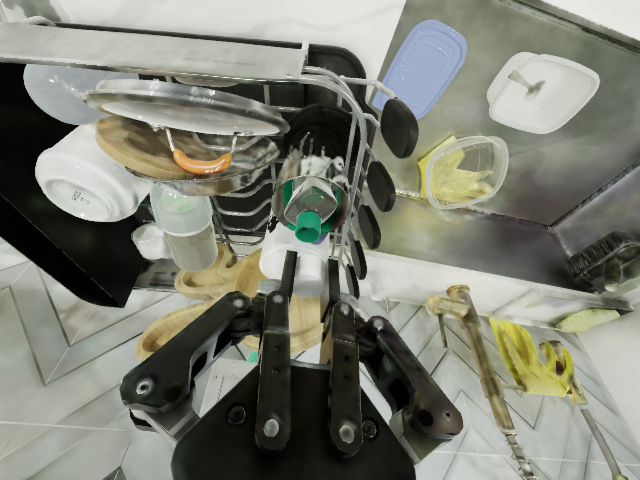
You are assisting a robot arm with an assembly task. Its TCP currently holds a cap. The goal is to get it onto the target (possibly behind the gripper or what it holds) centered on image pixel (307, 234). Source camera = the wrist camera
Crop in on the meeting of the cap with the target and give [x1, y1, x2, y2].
[230, 180, 370, 320]
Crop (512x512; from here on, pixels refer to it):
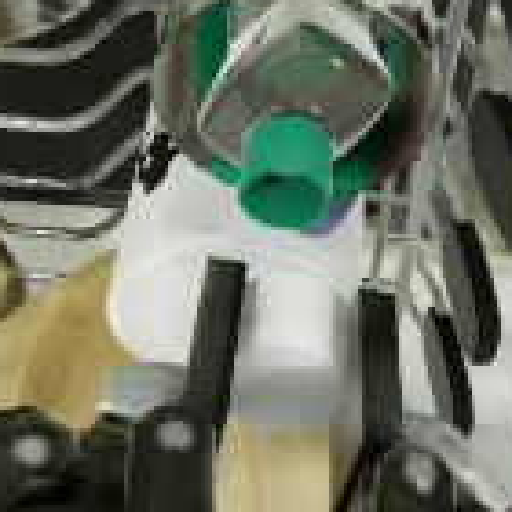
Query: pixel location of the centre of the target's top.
(284, 200)
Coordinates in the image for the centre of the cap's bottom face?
(285, 317)
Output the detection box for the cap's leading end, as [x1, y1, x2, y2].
[223, 271, 346, 359]
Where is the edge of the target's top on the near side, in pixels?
(287, 167)
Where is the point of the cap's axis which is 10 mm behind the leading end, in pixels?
(283, 356)
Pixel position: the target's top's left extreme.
(237, 195)
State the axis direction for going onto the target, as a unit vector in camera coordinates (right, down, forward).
[0.04, -0.76, 0.65]
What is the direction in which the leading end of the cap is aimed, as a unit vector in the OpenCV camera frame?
[-0.01, -0.63, 0.78]
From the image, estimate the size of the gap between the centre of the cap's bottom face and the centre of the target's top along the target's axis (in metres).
0.035
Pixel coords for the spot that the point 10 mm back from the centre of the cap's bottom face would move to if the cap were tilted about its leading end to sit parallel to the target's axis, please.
(281, 362)
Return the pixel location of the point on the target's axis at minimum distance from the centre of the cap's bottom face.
(271, 333)
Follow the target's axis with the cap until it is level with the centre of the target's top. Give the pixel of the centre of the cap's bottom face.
(296, 182)
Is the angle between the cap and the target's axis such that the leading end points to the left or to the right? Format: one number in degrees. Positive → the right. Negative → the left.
-2
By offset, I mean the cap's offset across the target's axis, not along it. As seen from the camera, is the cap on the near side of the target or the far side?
near
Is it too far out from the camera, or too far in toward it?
Too far in toward the camera, 6 mm.
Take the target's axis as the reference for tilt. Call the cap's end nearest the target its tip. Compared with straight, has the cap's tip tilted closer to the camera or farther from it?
Farther from the camera.
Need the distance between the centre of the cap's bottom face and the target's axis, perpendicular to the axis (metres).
0.006
